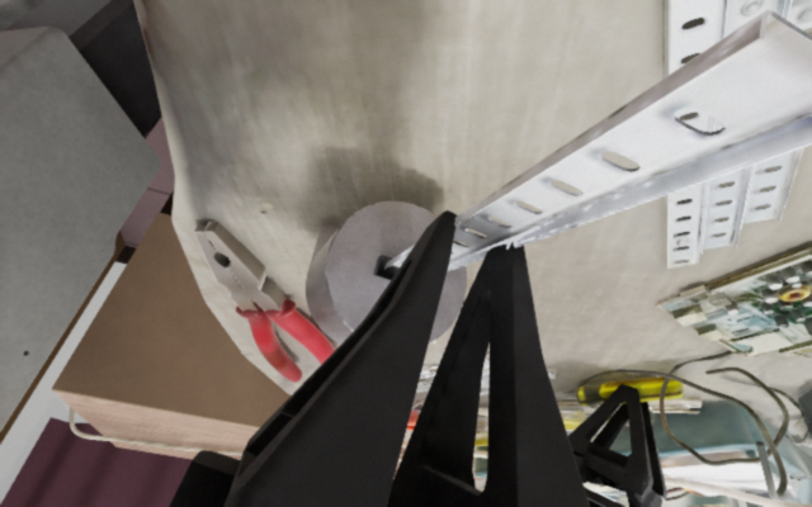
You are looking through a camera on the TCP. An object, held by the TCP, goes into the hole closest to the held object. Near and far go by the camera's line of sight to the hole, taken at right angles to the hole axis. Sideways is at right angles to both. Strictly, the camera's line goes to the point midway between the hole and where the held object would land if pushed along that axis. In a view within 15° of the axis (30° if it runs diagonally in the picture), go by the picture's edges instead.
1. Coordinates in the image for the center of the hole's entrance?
(401, 272)
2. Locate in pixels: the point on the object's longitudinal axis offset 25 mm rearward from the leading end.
(418, 264)
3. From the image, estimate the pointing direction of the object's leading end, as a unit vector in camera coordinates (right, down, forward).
[-0.26, 0.16, 0.95]
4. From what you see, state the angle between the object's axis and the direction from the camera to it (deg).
16.0
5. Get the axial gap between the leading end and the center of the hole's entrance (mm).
1
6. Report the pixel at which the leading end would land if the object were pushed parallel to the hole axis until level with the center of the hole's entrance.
(401, 272)
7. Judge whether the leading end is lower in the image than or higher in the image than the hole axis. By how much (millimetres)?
0 mm
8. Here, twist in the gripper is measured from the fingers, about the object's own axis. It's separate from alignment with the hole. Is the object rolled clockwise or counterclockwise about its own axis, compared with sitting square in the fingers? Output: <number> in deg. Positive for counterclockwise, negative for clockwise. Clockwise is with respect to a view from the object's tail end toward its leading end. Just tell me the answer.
2.8
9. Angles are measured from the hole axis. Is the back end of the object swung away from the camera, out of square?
No
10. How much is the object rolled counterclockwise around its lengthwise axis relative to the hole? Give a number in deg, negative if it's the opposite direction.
-4.0
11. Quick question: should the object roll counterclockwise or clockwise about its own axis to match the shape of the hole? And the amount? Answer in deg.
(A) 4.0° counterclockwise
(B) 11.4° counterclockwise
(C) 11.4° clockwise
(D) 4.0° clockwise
A
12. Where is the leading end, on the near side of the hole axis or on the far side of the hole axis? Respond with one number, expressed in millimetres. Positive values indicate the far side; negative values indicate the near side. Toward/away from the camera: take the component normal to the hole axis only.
0
